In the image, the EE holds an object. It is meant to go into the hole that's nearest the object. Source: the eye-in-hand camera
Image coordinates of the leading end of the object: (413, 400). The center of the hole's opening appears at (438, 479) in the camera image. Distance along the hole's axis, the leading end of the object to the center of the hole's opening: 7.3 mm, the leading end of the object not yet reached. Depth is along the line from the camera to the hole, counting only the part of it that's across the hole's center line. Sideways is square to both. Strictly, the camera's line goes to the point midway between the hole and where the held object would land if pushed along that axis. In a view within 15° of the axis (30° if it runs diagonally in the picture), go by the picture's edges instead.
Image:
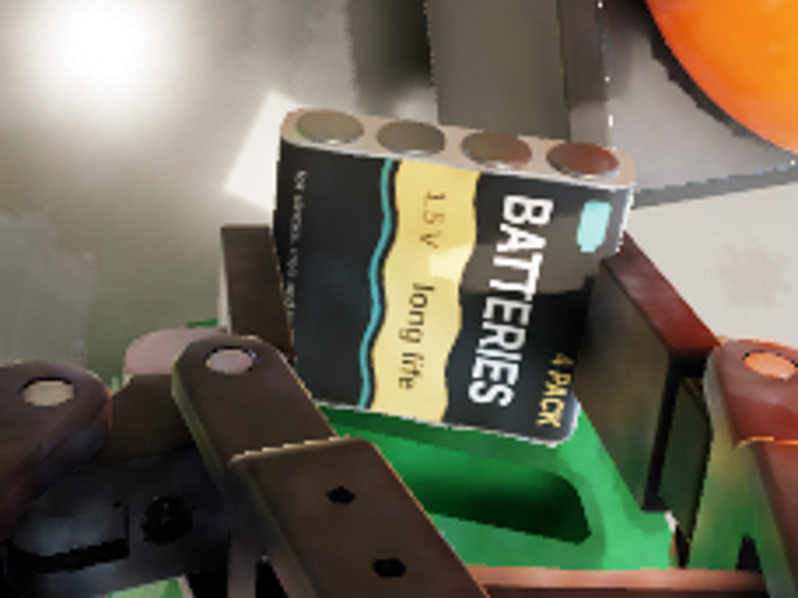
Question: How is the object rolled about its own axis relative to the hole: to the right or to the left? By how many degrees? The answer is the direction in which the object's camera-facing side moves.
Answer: 14° left

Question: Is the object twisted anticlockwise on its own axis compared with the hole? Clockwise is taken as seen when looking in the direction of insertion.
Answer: no

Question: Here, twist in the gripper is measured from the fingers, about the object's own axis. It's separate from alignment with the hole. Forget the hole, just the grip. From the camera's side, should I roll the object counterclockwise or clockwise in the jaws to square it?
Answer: counterclockwise

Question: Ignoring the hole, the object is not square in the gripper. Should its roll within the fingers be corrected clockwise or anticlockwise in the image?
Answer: Anticlockwise

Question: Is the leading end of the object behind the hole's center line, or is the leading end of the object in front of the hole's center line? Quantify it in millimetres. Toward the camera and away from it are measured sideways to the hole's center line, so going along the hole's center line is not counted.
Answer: 3.9 mm behind

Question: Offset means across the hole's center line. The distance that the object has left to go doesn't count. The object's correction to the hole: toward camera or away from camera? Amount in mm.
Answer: Toward camera, 3.9 mm.

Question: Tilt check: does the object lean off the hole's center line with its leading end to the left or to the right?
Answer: right

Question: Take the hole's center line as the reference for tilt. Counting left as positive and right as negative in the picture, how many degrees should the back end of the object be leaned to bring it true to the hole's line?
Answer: -16°

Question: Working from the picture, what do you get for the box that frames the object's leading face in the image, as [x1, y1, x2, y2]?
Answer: [256, 351, 572, 453]

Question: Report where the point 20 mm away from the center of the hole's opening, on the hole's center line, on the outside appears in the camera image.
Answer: (496, 386)

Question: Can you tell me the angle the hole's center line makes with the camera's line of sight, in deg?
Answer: 49

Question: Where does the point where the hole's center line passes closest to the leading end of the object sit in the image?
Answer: (458, 447)

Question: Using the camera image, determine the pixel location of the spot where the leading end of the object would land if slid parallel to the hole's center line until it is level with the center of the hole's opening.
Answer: (395, 433)

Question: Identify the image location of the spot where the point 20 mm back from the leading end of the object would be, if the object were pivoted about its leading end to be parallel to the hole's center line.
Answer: (469, 301)

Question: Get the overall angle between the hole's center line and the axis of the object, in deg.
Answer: 16
